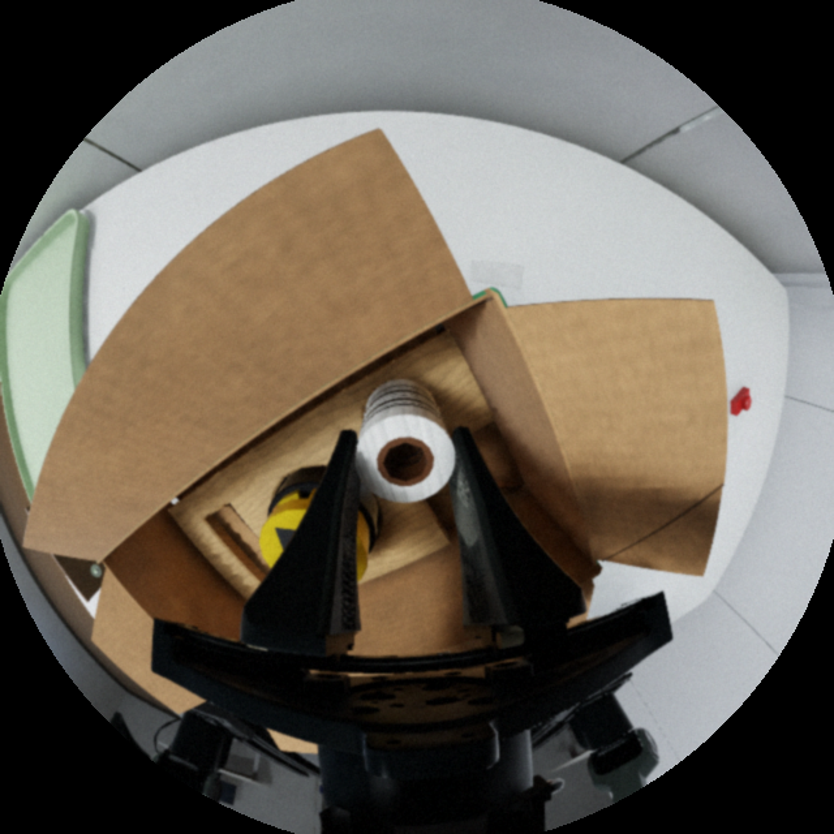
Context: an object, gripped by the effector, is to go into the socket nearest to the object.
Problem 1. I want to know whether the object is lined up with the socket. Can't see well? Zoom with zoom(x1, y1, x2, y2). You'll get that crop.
zoom(320, 330, 490, 500)
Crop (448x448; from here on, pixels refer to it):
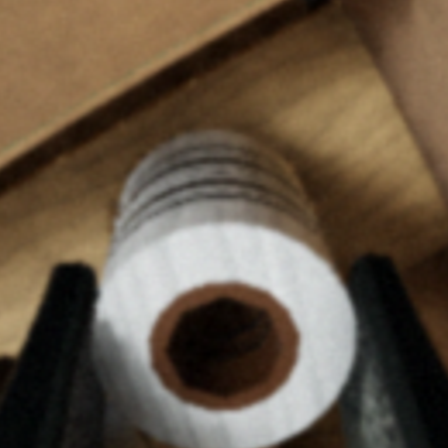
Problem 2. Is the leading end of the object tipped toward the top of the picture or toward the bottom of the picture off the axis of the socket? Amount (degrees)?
7 deg up
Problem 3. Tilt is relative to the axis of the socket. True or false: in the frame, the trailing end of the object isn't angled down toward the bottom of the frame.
False
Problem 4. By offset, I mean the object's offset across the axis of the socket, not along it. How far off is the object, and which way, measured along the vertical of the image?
4.4 mm toward the top
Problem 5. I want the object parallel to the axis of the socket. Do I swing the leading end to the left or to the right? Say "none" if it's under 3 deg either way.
none
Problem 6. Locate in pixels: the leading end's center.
x=213, y=221
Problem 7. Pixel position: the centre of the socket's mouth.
x=211, y=232
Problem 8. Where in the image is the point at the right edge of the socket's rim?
x=312, y=230
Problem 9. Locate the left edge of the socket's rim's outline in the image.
x=109, y=234
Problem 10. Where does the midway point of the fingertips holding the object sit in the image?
x=220, y=291
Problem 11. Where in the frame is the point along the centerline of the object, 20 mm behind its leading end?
x=217, y=266
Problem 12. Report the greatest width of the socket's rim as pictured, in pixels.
203
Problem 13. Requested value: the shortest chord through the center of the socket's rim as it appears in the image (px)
192
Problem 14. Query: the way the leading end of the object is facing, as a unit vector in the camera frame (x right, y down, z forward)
[-0.08, -0.36, 0.93]
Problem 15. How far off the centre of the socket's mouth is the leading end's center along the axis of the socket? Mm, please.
Hard to tell when looking along the axis: about 4 to 20 mm. A look from the side would settle it.
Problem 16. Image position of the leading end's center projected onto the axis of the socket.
x=212, y=244
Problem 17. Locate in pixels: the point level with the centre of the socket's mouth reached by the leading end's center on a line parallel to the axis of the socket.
x=211, y=210
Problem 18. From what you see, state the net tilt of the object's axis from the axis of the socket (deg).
7
